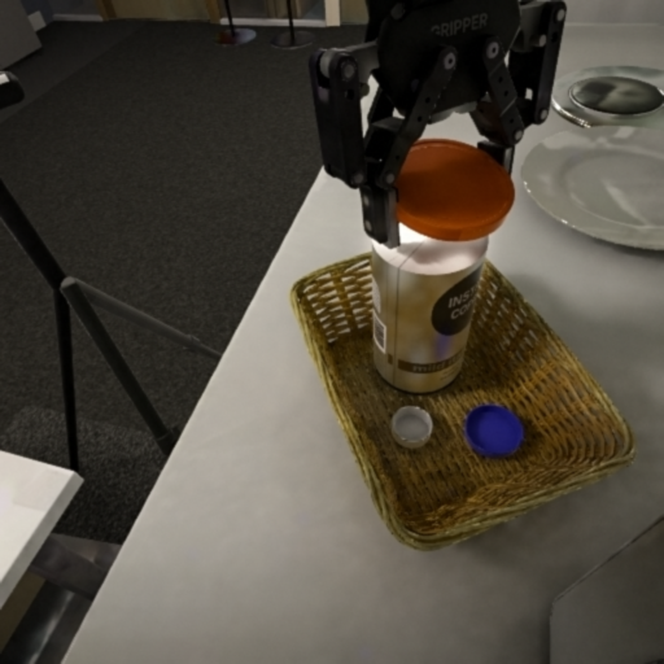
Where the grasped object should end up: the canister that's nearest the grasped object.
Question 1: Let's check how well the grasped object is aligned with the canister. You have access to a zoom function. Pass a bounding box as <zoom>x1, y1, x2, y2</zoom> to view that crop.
<zoom>310, 100, 570, 360</zoom>
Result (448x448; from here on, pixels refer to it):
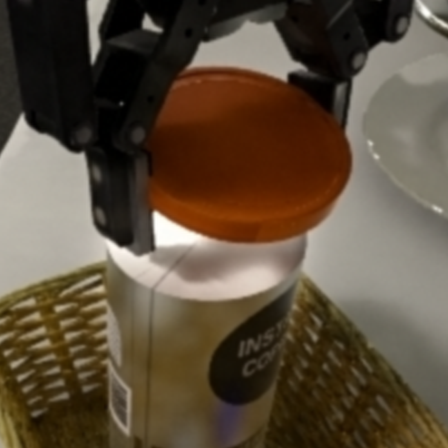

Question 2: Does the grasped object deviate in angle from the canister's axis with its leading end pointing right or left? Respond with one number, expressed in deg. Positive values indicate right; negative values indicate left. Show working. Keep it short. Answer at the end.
Leading end at (229, 160)
10 mm back along its center line: (237, 137)
If it were straight, that would be at (232, 134)
The difference has a component of 5.2 px right
At about 3.1 px/mm, that's 5.2 / 3.1 = 1.7 mm
Its upper end leans asin(1.7 / 10) = 10° that way, so its leading end points left
So: -10

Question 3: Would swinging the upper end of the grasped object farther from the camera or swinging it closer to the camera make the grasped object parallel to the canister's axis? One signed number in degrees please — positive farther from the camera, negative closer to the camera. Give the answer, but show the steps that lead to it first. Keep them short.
Leading end at (229, 160)
10 mm back along its center line: (237, 137)
If it were straight, that would be at (232, 134)
The difference has a component of 1.9 px closer to the camera
At about 1.68 px/mm, that's 1.9 / 1.68 = 1.1 mm
Its upper end leans asin(1.1 / 10) = 6° that way, so its leading end points farther from the camera
So: 6

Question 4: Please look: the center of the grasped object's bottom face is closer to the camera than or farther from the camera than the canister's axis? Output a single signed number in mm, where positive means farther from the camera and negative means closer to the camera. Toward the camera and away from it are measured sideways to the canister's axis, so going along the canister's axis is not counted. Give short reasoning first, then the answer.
Leading end at (229, 160), canister at (205, 233)
Gap along the axis ≈ 29.5 mm
Pushed straight on, it lands at (221, 230)
Its miss has a component of 3.3 px farther from the camera
Scale that way ≈ 1.71 px/mm
Offset = 3.3 / 1.71 = 1.9 mm
So: 1.9

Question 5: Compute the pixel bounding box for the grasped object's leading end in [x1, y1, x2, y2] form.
[118, 89, 341, 244]

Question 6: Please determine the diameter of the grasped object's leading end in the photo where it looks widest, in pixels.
226

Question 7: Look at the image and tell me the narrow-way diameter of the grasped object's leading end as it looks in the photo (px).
149

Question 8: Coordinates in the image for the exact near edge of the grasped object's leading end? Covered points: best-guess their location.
(219, 241)

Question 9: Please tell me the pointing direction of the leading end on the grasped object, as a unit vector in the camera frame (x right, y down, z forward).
[-0.07, 0.53, 0.84]

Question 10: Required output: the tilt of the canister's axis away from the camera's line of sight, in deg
52

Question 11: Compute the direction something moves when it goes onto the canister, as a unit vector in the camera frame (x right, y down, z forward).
[0.08, 0.65, 0.76]
